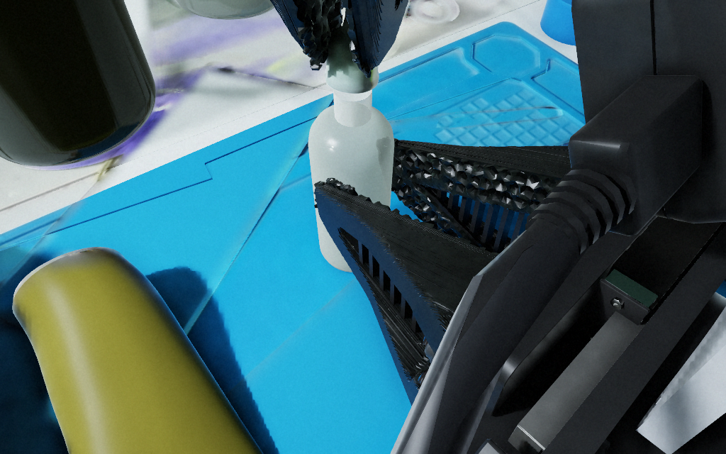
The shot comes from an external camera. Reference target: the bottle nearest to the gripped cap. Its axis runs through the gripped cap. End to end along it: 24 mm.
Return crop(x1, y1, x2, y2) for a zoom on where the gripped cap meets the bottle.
crop(300, 20, 400, 120)
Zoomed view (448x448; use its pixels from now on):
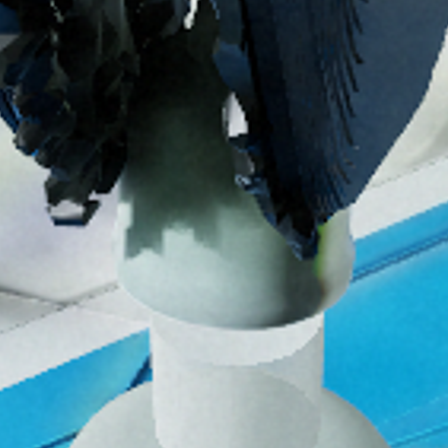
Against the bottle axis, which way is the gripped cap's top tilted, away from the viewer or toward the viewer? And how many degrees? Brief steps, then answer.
Lower end at (233, 264)
10 mm back along its center line: (238, 110)
If it were straight, that would be at (230, 119)
The difference has a component of 10.0 px away from the viewer
At about 10.08 px/mm, that's 10.0 / 10.08 = 1.0 mm
Its top leans asin(1.0 / 10) = 6° that way, so its lower end points toward the viewer
Final answer: 6° away
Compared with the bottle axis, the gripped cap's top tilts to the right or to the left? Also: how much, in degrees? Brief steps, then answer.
Lower end at (233, 264)
10 mm back along its center line: (238, 110)
If it were straight, that would be at (230, 119)
The difference has a component of 7.2 px to the right
At about 17.36 px/mm, that's 7.2 / 17.36 = 0.4 mm
Its top leans asin(0.4 / 10) = 2° that way, so its lower end points to the left
Final answer: 2° right
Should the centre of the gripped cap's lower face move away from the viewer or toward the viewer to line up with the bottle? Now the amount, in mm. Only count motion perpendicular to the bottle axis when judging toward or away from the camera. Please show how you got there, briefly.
Lower end at (233, 264), bottle at (237, 309)
Gap along the axis ≈ 3.2 mm
Pushed straight on, it lands at (233, 308)
Its miss has a component of 0.6 px away from the viewer
Scale that way ≈ 10.18 px/mm
Offset = 0.6 / 10.18 = 0.1 mm
Final answer: 0.1 mm toward
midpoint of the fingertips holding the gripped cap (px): (224, 144)
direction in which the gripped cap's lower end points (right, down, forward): [-0.04, 0.68, 0.73]
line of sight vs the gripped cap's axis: 59°
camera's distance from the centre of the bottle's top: 14.7 cm
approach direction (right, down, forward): [0.00, 0.61, 0.80]
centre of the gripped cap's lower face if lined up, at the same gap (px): (236, 265)
